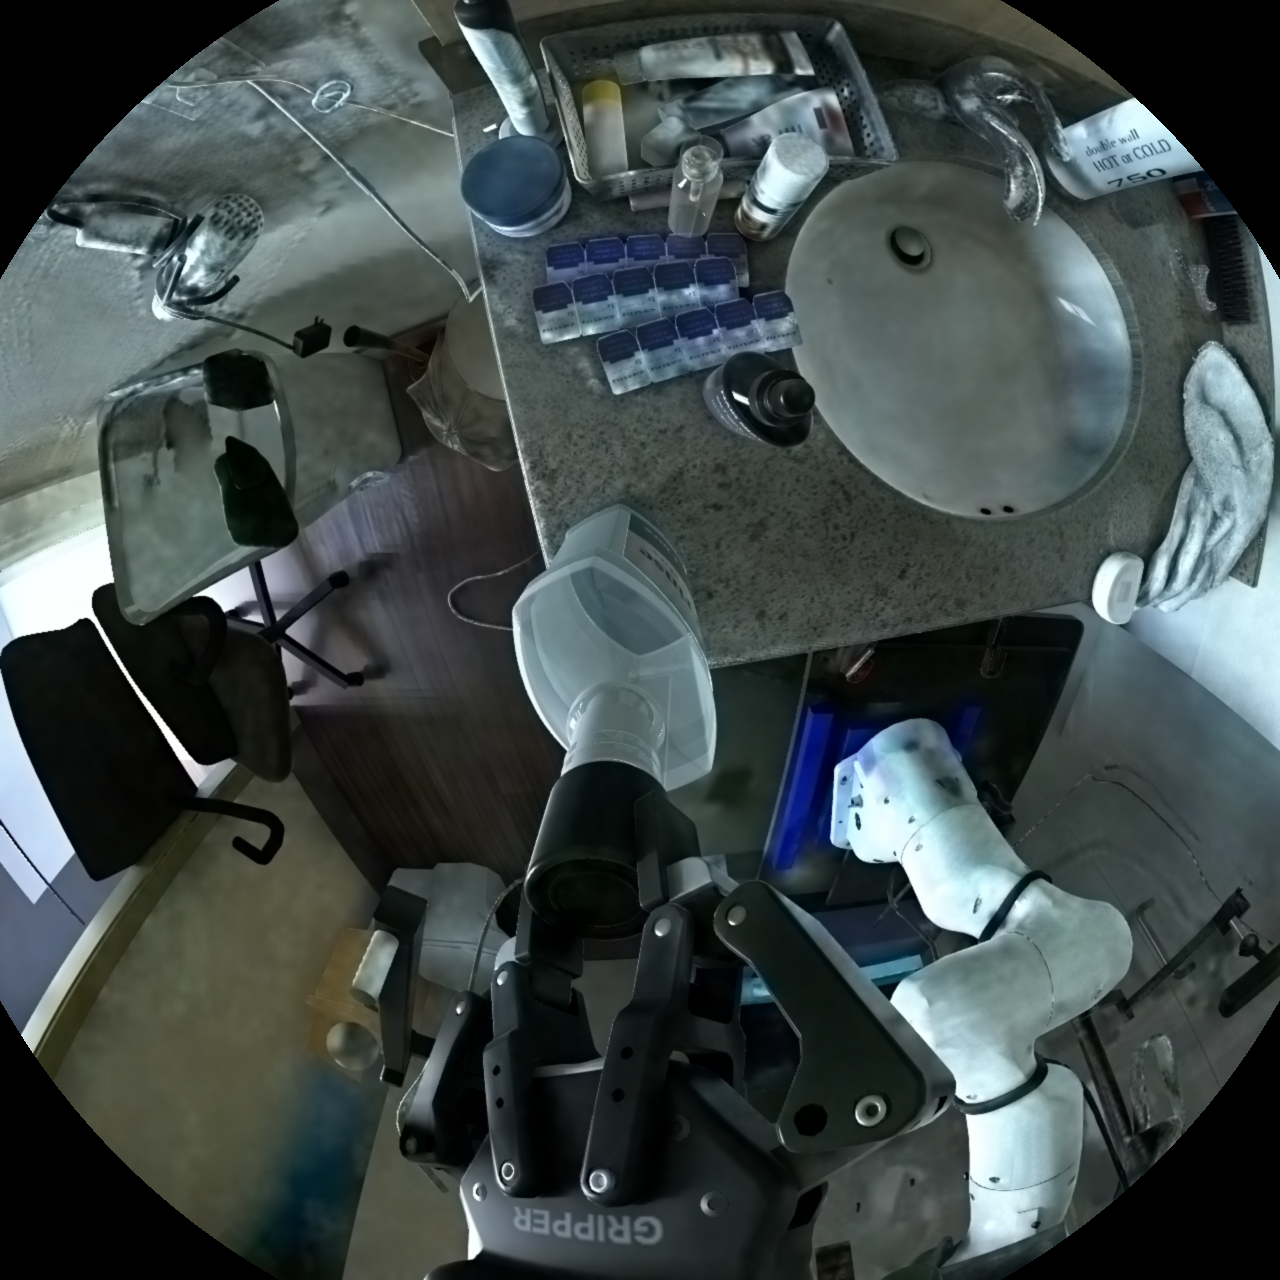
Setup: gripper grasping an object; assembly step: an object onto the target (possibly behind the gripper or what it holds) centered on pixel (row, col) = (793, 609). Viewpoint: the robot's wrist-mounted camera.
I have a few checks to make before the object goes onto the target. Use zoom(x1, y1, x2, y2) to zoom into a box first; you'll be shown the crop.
zoom(480, 700, 730, 950)
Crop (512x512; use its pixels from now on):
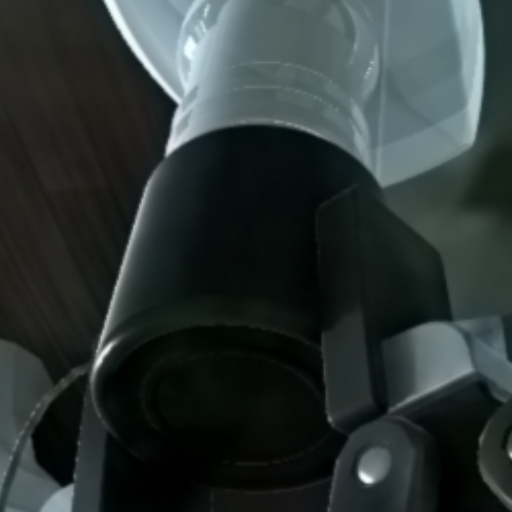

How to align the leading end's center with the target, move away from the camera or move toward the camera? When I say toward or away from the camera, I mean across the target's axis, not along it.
away

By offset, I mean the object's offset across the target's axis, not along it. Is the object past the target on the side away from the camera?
No

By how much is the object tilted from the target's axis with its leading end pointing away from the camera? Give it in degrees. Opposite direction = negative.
3.8

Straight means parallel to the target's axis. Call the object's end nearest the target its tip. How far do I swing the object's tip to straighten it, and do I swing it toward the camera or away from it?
3.8°, toward the camera
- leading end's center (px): (265, 223)
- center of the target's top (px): (266, 192)
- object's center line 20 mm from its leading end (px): (253, 309)
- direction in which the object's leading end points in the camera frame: [0.04, -0.37, 0.93]
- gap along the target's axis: 9.3 mm
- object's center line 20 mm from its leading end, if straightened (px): (257, 315)
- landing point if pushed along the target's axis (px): (269, 185)
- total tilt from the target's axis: 4.2 deg
